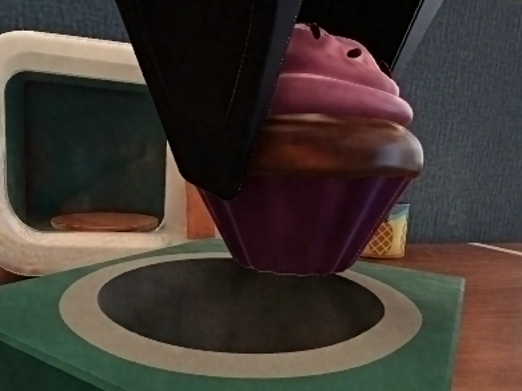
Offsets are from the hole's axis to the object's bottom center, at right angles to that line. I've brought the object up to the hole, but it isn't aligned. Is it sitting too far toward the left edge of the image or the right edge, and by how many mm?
The right edge, 11 mm
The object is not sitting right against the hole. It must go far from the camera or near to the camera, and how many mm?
Near to the camera, by 11 mm.
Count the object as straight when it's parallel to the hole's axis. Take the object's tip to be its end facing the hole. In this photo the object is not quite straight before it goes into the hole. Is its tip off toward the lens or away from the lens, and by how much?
Toward the lens, 2.7°
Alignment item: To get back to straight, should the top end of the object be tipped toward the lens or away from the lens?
The top end should be tipped 2.7° toward the lens.
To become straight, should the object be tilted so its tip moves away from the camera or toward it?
It should be tilted so its tip moves away from the camera.
